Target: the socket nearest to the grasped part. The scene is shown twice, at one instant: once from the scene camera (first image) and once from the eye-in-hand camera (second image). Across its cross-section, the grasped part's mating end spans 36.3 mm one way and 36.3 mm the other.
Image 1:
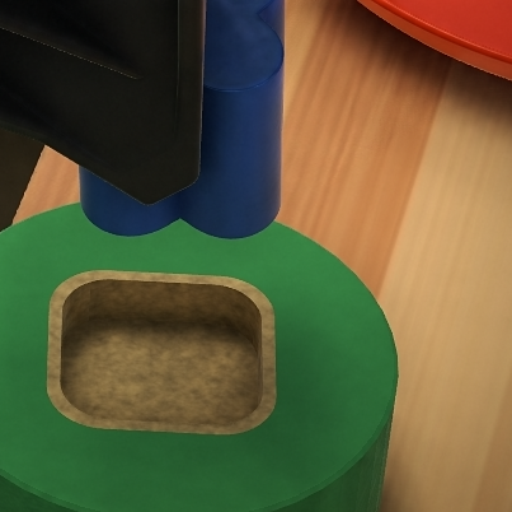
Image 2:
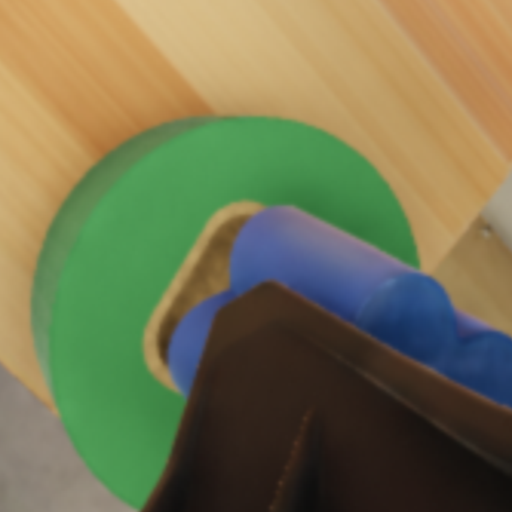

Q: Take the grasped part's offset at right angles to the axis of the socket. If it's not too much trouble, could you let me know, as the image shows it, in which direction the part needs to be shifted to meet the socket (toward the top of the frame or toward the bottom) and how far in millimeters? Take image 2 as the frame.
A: Toward the bottom of the frame, 7.4 mm
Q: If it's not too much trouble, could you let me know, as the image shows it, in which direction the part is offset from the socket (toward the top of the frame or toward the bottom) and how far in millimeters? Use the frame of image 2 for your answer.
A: Toward the top of the frame, 7.4 mm
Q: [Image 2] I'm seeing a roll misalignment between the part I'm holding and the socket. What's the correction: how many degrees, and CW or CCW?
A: 2° CCW
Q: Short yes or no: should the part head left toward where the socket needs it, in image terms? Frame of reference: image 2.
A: No
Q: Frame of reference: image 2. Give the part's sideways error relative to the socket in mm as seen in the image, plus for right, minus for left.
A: -8.8 mm
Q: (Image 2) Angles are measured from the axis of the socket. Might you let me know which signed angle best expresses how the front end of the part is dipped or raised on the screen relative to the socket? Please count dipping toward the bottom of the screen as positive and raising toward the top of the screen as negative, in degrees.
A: -8°
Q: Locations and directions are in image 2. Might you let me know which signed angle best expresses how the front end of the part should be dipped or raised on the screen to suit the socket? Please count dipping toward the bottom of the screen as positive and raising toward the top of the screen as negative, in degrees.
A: +8°
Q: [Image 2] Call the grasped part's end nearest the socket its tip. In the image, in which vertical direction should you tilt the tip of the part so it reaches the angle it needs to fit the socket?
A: Down
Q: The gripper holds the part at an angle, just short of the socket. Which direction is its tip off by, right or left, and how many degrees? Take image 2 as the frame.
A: Left, 4 degrees
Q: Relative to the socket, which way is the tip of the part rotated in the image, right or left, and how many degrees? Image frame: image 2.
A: Left, 4 degrees
